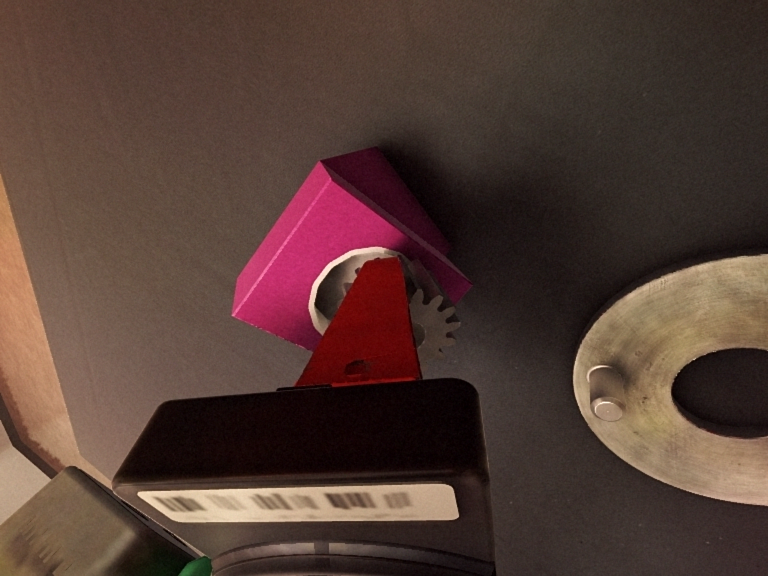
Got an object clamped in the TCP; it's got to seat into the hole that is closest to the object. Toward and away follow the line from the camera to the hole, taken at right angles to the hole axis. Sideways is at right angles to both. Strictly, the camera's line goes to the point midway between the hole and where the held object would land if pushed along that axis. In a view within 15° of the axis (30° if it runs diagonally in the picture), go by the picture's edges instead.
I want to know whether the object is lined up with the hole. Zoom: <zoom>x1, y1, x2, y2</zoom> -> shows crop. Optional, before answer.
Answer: <zoom>220, 120, 490, 390</zoom>
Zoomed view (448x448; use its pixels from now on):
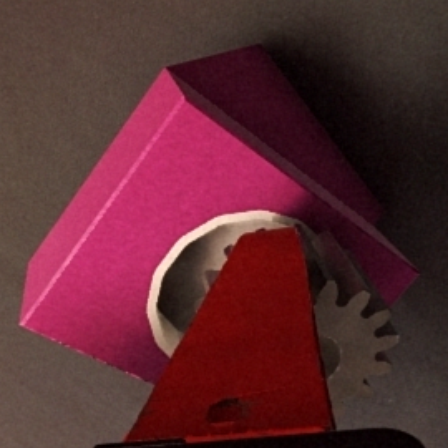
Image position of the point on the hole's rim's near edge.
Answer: (208, 230)
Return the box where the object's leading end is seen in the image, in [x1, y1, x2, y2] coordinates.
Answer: [195, 222, 357, 361]
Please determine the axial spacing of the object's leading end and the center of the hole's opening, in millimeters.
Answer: 5 mm
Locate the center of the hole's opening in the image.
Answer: (246, 301)
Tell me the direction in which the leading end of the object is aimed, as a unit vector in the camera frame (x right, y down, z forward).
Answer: [-0.25, -0.54, 0.80]
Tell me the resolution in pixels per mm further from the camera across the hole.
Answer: 3.3
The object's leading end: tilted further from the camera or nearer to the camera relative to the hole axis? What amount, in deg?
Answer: Nearer, 4 degrees
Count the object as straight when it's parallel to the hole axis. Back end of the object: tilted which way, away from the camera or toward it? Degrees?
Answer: Away from the camera, 4°
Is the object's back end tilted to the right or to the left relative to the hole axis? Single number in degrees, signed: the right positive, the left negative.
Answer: -3
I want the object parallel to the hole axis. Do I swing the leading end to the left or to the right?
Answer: Left
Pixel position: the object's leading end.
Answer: (278, 297)
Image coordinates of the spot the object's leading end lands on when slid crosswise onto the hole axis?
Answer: (250, 310)
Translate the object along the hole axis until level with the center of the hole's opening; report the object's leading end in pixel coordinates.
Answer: (273, 288)
